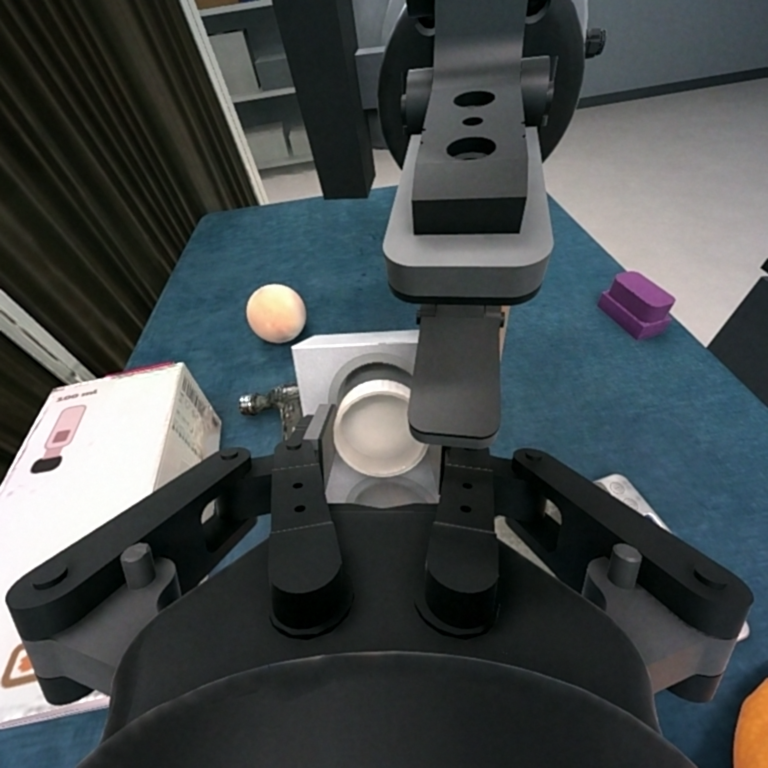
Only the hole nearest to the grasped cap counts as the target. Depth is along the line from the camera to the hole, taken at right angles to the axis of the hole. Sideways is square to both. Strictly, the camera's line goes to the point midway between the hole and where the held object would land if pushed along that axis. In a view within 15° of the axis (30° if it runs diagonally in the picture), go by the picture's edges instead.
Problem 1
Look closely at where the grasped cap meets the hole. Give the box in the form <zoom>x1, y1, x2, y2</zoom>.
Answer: <zoom>280, 320, 490, 530</zoom>
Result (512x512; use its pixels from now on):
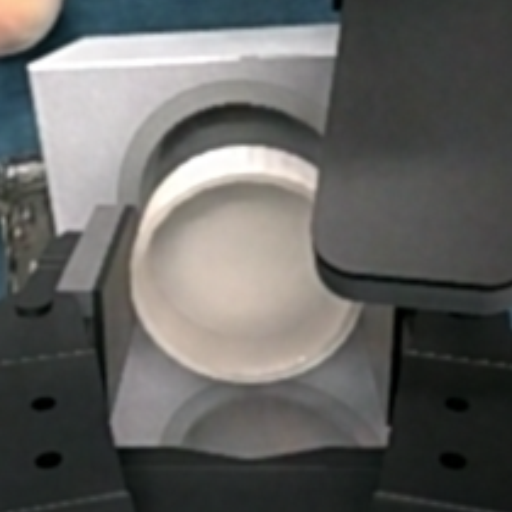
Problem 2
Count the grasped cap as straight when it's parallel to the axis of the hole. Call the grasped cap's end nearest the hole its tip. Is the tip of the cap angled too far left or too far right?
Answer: Too far left
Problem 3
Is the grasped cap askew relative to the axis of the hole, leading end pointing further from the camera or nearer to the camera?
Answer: Further
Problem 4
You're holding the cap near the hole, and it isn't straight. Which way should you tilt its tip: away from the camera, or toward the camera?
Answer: toward
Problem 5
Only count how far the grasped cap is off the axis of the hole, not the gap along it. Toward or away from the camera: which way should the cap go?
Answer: Toward the camera
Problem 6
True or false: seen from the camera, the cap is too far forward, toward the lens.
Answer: False
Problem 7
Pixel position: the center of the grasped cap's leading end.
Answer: (248, 245)
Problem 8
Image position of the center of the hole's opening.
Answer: (247, 212)
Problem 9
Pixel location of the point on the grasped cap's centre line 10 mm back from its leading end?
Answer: (247, 268)
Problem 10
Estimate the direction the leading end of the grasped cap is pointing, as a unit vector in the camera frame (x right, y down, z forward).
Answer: [0.01, -0.32, 0.95]
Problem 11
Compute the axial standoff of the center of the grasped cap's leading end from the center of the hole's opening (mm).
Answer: 7.3 mm
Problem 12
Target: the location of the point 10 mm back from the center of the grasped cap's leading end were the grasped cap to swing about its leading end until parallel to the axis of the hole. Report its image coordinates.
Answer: (236, 267)
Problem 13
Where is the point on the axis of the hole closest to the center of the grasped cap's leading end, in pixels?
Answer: (238, 227)
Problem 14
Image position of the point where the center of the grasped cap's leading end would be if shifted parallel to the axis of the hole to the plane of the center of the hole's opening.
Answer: (256, 229)
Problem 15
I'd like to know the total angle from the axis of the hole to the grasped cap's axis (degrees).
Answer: 12 degrees
